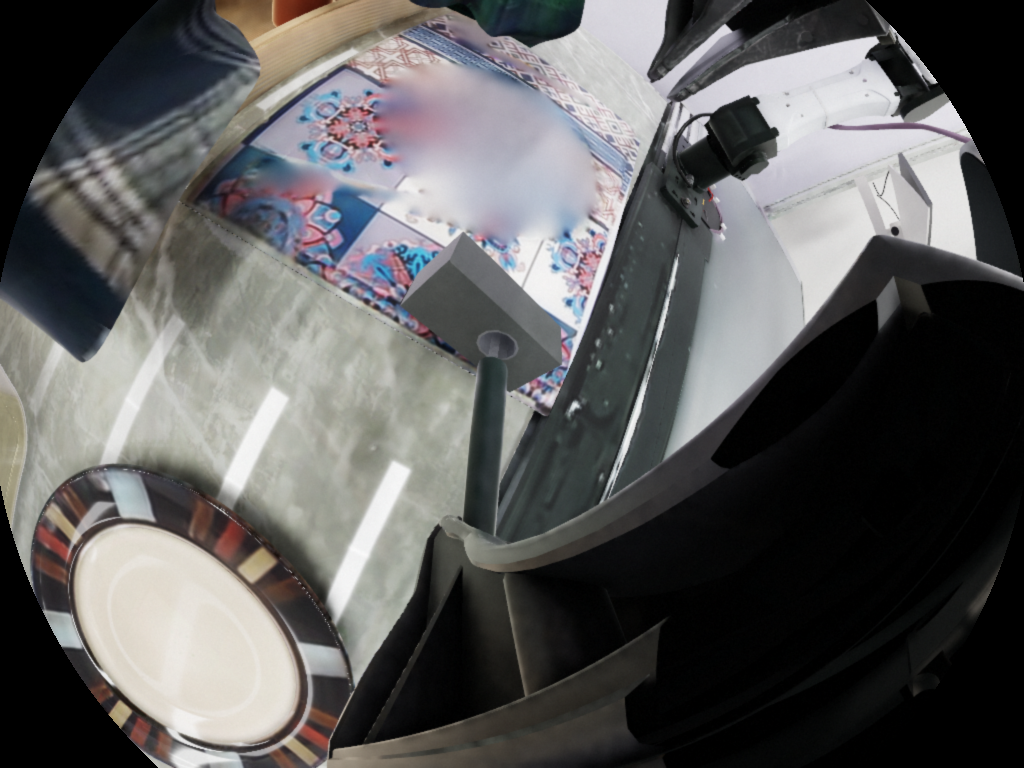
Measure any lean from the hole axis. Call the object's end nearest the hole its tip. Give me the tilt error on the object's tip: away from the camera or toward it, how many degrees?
Away from the camera, 8°
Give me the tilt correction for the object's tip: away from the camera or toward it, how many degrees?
Toward the camera, 8°
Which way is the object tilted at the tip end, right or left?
Left
